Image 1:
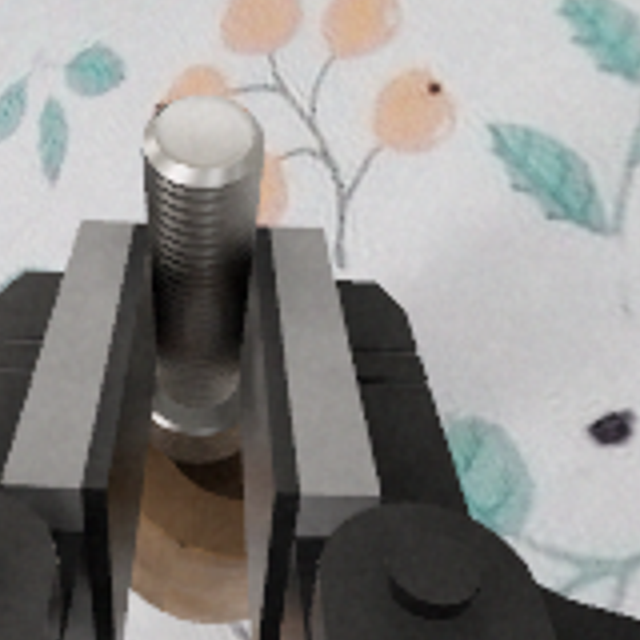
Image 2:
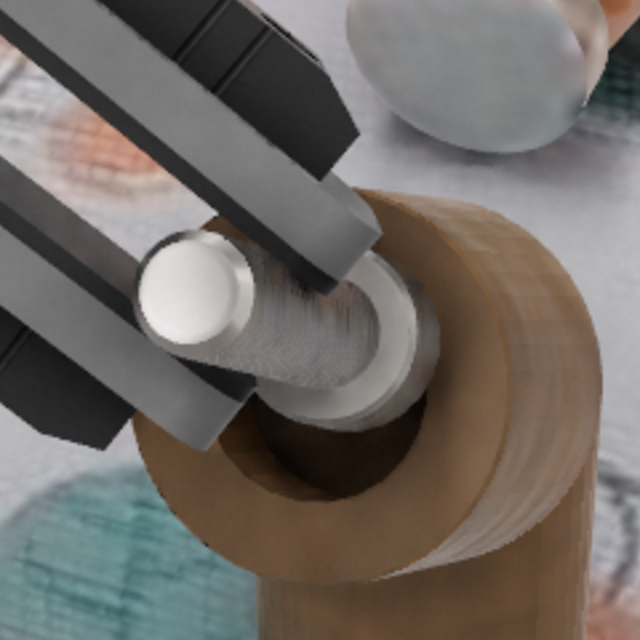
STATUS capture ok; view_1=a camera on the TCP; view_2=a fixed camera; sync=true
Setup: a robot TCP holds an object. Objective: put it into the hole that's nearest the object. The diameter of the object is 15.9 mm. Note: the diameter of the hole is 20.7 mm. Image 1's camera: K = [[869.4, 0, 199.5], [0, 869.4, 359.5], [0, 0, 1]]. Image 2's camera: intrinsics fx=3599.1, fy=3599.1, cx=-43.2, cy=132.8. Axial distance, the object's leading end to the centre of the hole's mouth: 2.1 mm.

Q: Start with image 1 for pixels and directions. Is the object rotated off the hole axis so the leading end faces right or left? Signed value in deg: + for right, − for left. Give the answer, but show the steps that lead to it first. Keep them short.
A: Leading end at (197, 407)
30 mm back along its center line: (200, 274)
If it were straight, that would be at (229, 272)
The difference has a component of 26.4 px left
At about 10.28 px/mm, that's 26.4 / 10.28 = 2.6 mm
Its rear end leans asin(2.6 / 30) = 5° that way, so its leading end points right
Answer: 5

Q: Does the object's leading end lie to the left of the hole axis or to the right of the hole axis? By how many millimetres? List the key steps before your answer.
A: Leading end at (197, 407), hole at (240, 423)
Gap along the axis ≈ 2.1 mm
Pushed straight in, it lands at (196, 415)
Its miss has a component of 44.8 px left
Scale that way ≈ 7.73 px/mm
Offset = 44.8 / 7.73 = 5.8 mm
Answer: 5.8 mm left

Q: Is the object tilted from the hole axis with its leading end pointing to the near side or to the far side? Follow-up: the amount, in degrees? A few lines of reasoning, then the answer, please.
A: If it were straight, the object would be seen about 27° from end-on
It's seen about 26° from end-on
Its rear end leans 27 - 26 = 1° to the near side, so its leading end points to the far side
Answer: 1 degree to the far side

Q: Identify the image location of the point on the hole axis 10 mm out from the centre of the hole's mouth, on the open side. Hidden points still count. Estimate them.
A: (252, 388)

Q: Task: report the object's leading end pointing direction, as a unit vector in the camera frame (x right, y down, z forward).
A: [-0.01, 0.48, 0.88]

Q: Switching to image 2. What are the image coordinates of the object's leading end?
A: (353, 340)

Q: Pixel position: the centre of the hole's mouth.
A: (314, 385)

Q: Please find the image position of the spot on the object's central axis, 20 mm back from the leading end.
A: (293, 322)

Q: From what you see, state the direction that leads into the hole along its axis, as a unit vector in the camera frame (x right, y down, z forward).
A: [0.40, 0.05, 0.92]

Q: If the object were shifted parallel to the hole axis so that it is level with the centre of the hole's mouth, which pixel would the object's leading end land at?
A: (360, 340)
